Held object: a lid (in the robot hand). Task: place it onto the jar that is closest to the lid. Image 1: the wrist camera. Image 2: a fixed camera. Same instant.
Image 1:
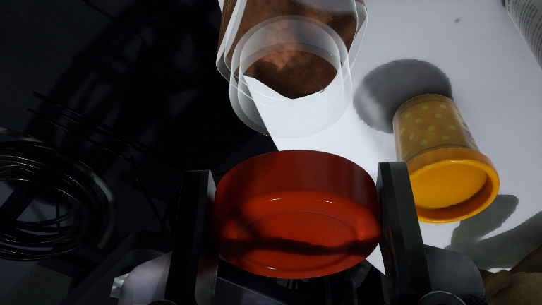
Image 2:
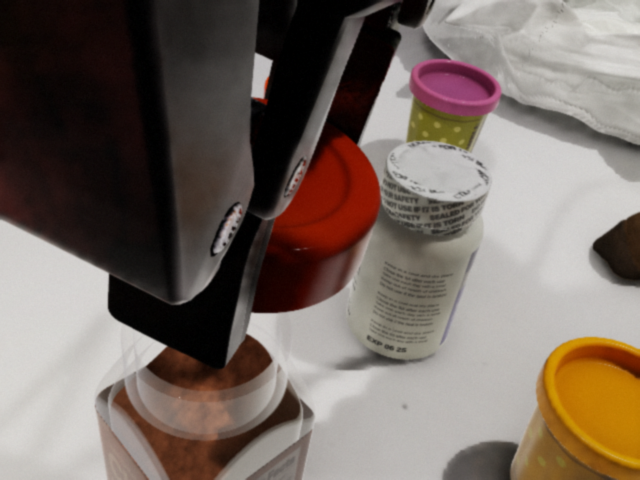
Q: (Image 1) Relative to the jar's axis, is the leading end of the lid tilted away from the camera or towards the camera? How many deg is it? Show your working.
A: Leading end at [295, 198]
10 mm back along its center line: [296, 230]
If it were straight, that would be at [296, 228]
The difference has a component of 2.6 px away from the camera
At about 2.3 px/mm, that's 2.6 / 2.3 = 1.1 mm
Its tail end leans asin(1.1 / 10) = 6° that way, so its leading end points towards the camera
So: towards, 6°
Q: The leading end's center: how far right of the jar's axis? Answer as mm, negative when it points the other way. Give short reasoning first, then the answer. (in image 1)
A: Leading end at [295, 198], jar at [290, 94]
Gap along the axis ≈ 35.1 mm
Pushed straight on, it lands at [292, 114]
Its miss has a component of 1.4 px right
Scale that way ≈ 3.19 px/mm
Offset = 1.4 / 3.19 = 0.4 mm
So: 0.4
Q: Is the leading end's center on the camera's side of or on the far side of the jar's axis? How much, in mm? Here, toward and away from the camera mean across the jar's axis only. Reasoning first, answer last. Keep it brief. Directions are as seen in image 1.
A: Image 1: leading end at [295, 198], jar at [290, 94]
Image 2: leading end at [250, 221], jar at [208, 329]
Let g be the gap along the axis, d the offset away from image 1's camera, and s the offset to the right in image 1
s ≈ 0.4 mm
In image 1 it looks 28.5 mm out along the axis: 0.63 g + 0.77 d = 28.5
In image 2 it looks 20.1 mm out along the axis: 0.65 g - 0.37 d + 0.66 s = 20.1
Solving: g = 35.2 mm, d = 8.2 mm
So: far side, 8.2 mm
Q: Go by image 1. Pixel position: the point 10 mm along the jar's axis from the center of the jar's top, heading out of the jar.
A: [291, 116]
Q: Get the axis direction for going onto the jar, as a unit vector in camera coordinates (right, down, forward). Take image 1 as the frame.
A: [0.01, -0.71, 0.70]
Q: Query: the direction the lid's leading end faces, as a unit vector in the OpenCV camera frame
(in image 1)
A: [0.00, -0.79, 0.62]
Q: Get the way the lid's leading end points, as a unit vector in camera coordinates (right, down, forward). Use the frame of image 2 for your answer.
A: [-0.23, 0.70, 0.68]
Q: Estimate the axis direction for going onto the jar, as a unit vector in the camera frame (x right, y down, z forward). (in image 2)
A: [-0.13, 0.74, 0.66]
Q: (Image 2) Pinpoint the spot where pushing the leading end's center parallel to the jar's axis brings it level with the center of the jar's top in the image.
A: [241, 341]
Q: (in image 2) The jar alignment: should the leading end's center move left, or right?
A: left
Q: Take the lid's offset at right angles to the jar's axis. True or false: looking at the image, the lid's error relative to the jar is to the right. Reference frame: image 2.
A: True
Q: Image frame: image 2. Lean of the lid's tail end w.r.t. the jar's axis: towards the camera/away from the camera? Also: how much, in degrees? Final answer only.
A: towards, 3°
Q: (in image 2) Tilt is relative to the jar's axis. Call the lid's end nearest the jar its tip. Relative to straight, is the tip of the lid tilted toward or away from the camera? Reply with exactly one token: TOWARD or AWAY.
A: AWAY
